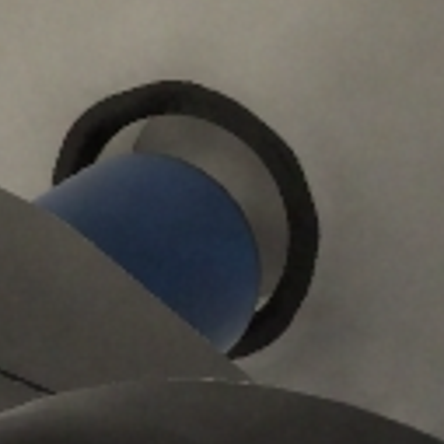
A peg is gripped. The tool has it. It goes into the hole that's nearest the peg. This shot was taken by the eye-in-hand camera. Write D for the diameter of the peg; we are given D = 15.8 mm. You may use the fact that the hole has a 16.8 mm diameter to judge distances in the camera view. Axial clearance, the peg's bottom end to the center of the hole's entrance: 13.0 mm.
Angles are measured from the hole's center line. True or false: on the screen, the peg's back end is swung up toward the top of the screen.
True
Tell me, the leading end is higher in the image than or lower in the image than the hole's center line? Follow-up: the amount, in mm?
1 mm higher
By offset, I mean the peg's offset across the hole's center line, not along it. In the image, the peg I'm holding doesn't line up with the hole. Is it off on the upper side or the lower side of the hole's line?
upper
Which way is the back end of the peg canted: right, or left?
It's canted right.
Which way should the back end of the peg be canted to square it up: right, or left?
It should be canted left.
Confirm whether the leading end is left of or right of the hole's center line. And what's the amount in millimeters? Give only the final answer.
3 mm right
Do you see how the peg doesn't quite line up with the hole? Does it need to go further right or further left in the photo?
It needs to go further left.
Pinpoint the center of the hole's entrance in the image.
(183, 224)
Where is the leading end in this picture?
(152, 263)
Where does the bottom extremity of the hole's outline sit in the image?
(184, 331)
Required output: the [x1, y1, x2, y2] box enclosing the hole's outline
[82, 114, 288, 330]
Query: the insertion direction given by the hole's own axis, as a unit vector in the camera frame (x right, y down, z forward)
[0.38, -0.31, 0.87]
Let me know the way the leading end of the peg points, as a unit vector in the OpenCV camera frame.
[0.29, -0.27, 0.92]
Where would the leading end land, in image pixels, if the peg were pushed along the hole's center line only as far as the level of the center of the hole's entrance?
(226, 211)
